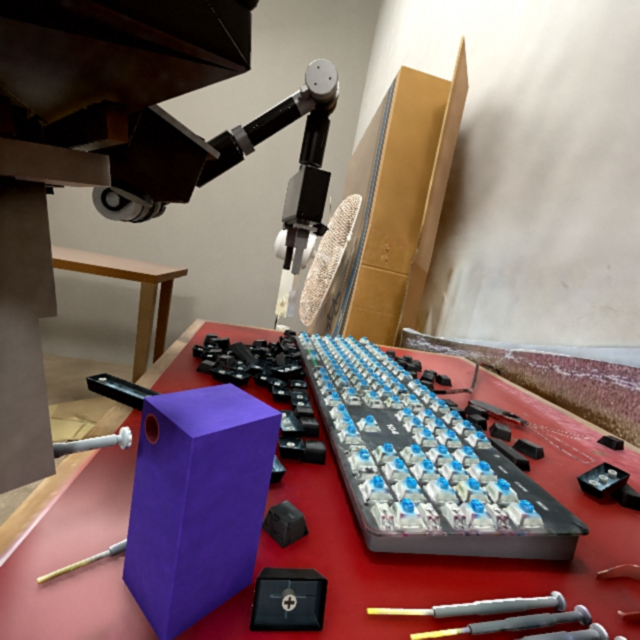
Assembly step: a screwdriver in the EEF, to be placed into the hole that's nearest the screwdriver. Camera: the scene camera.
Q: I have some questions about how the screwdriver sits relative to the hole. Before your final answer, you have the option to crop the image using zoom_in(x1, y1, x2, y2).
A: zoom_in(70, 360, 200, 490)
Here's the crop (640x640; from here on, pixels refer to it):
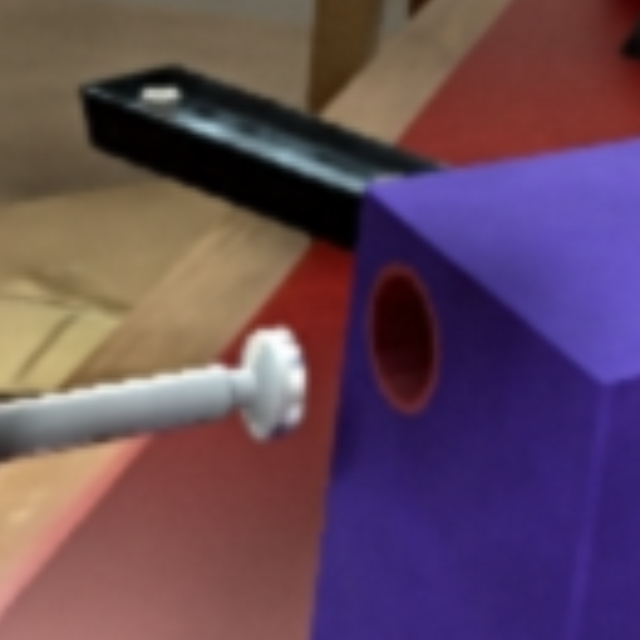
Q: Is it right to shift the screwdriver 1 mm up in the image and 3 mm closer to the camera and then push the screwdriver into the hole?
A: No. Swing the screwdriver's tail end 3.2° down in the image, pivoting on its leading end. Then make that move, and slide it straight in.
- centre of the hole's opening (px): [402, 337]
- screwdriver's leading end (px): [289, 380]
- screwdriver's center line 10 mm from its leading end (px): [128, 410]
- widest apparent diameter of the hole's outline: 131 px
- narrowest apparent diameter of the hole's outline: 60 px
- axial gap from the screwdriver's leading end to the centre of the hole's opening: 7 mm
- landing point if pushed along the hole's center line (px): [383, 358]
